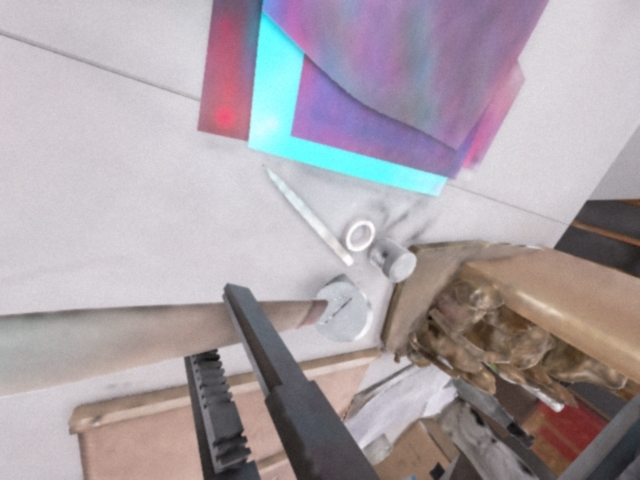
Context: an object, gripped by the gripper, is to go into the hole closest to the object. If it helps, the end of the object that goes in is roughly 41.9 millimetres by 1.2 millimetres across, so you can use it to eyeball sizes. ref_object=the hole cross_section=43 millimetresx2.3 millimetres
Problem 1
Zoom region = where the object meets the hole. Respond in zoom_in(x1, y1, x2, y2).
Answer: zoom_in(230, 220, 360, 350)
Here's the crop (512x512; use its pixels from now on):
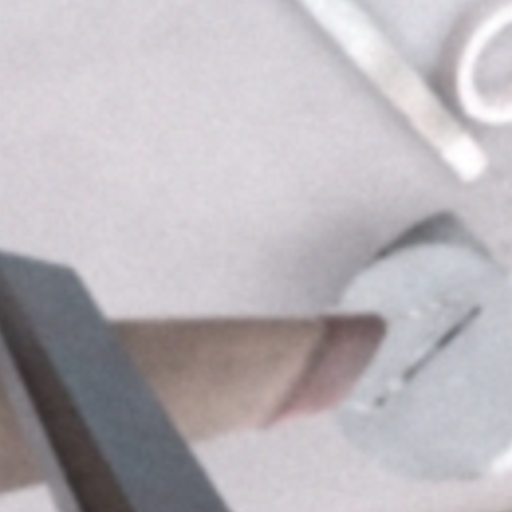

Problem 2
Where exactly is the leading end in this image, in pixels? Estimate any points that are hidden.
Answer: [420, 352]

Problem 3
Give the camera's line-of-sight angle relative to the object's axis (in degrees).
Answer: 21 degrees

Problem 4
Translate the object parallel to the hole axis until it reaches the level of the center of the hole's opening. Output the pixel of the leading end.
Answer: [438, 358]

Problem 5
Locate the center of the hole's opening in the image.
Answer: [427, 357]

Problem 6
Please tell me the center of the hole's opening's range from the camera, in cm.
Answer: 28.5 cm

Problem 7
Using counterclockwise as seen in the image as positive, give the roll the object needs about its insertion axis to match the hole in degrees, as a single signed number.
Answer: -8

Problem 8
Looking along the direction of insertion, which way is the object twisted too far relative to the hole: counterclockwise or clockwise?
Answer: counterclockwise

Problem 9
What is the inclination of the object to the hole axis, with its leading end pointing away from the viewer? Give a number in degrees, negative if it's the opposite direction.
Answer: -2

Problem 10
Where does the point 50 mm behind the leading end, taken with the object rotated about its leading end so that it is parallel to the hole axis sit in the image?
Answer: [359, 332]

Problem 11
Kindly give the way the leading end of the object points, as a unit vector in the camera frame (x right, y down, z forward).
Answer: [0.42, 0.22, 0.88]

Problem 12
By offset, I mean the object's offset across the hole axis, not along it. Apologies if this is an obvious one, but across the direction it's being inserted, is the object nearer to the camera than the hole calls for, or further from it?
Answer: nearer

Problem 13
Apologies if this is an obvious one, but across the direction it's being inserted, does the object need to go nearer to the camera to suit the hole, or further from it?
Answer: further

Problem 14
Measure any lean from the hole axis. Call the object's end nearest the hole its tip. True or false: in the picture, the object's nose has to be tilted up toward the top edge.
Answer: False

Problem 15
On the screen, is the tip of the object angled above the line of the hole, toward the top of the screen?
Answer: Yes
